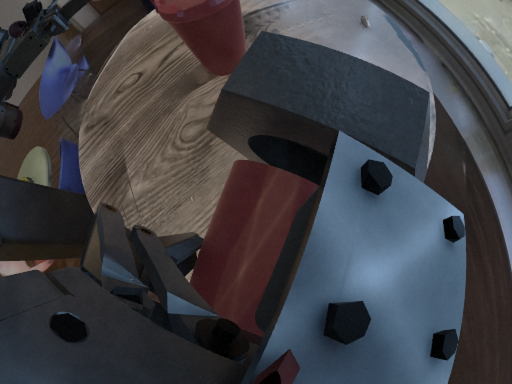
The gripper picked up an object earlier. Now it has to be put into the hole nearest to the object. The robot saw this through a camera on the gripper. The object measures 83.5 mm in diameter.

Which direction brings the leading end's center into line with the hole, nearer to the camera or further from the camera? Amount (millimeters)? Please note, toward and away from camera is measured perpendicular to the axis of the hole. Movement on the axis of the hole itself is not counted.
Unclear from this view: somewhere between 3 mm further and 14 mm further. A closer look or another angle would help.
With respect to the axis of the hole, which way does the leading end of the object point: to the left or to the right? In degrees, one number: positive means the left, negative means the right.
1
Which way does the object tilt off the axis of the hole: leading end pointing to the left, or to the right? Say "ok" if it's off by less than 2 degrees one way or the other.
ok
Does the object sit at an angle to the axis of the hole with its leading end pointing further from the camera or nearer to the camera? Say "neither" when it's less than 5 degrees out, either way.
neither
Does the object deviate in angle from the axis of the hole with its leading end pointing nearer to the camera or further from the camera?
further
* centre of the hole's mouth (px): (307, 171)
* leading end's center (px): (295, 194)
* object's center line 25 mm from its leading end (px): (278, 232)
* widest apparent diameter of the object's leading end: 139 px
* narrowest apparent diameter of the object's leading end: 29 px
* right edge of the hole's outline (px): (365, 199)
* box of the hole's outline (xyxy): [247, 135, 369, 200]
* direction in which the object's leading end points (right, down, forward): [0.43, -0.89, 0.13]
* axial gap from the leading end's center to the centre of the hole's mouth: 18 mm
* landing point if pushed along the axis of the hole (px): (307, 168)
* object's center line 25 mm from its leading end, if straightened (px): (277, 232)
